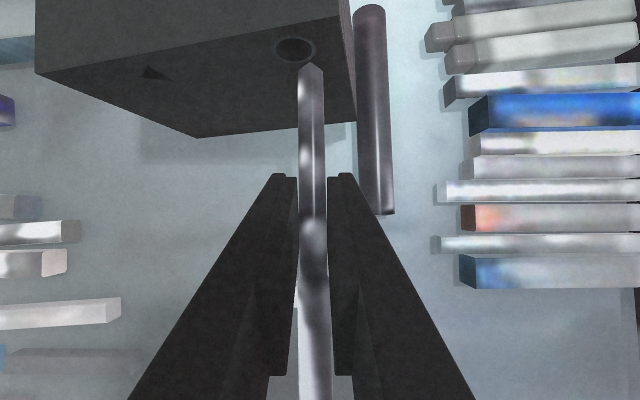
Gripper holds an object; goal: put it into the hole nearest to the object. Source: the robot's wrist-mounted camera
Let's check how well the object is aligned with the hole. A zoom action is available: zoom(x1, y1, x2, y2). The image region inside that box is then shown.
zoom(210, 20, 380, 190)
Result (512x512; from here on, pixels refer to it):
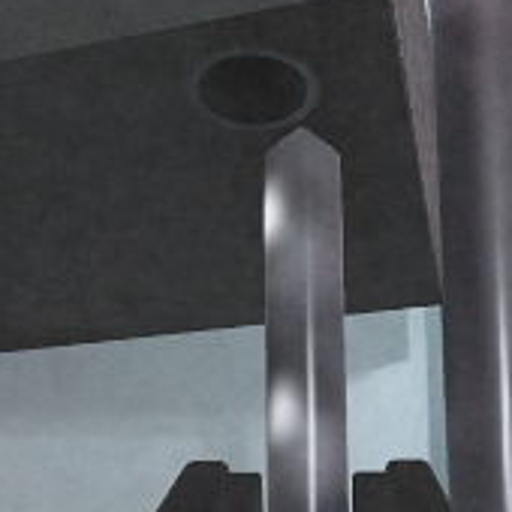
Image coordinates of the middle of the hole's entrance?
[252, 91]
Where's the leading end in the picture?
[301, 129]
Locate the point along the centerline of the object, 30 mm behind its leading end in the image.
[306, 414]
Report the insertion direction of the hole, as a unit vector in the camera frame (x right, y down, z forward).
[-0.04, -1.00, 0.05]
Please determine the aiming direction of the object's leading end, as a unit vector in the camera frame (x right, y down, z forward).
[-0.02, -1.00, 0.05]
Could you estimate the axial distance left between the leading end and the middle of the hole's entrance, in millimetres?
4 mm
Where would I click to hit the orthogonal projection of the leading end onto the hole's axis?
[254, 127]
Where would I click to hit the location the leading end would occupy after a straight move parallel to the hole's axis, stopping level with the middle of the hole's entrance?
[300, 94]
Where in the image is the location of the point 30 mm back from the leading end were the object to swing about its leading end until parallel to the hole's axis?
[312, 414]
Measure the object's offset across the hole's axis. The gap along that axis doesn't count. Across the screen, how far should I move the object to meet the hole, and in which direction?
5 mm to the left
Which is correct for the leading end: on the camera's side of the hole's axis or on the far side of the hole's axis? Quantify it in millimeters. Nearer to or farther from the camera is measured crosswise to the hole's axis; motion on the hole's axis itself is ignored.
Far side, 1 mm
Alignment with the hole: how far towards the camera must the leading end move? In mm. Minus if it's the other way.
1
